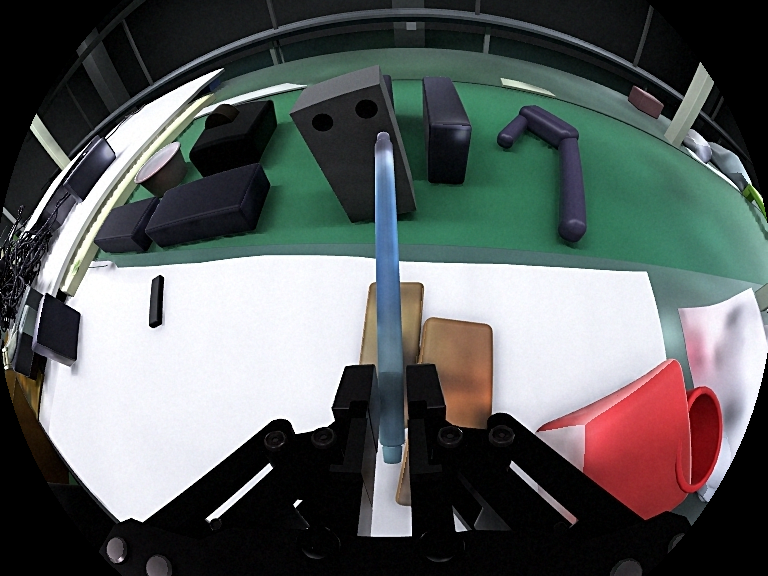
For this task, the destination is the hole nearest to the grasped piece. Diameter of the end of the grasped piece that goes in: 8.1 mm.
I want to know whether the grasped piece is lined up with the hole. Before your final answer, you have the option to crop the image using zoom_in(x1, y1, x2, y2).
zoom_in(330, 100, 430, 200)
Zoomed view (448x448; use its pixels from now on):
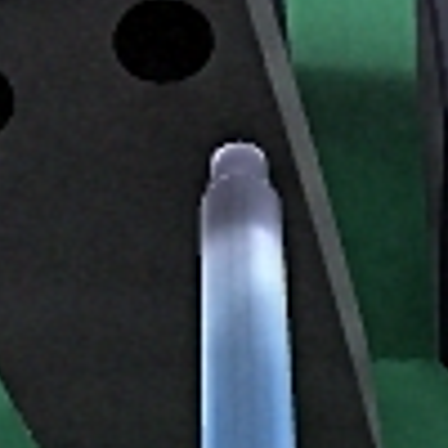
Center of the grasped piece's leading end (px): (238, 162)
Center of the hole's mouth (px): (163, 41)
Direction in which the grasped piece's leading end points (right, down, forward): [-0.02, -0.95, 0.30]
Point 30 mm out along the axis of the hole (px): (155, 154)
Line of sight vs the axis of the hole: 24°
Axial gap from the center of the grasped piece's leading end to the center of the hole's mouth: 29.5 mm
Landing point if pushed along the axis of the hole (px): (234, 50)
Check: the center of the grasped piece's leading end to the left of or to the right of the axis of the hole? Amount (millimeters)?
Right, 8.8 mm
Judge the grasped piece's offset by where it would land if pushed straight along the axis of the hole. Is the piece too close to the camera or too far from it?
Too far
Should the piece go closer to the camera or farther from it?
Closer
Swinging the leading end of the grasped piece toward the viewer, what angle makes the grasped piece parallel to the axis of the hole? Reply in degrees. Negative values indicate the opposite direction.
-10
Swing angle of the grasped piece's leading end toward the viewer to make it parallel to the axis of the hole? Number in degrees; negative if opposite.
-10
